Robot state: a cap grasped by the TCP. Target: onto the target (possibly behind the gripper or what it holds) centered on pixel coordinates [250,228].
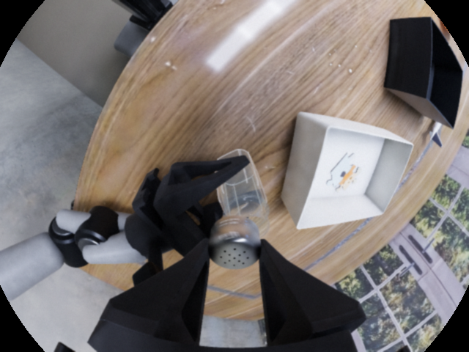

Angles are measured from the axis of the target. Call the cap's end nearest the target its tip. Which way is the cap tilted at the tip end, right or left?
Right
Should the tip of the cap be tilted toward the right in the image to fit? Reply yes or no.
no
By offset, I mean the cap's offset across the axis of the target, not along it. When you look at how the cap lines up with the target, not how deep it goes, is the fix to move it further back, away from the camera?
Yes
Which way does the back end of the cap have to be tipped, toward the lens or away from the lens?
Away from the lens
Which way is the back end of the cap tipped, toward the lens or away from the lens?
Toward the lens
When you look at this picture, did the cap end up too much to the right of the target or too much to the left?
left
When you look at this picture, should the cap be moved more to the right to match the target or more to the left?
right
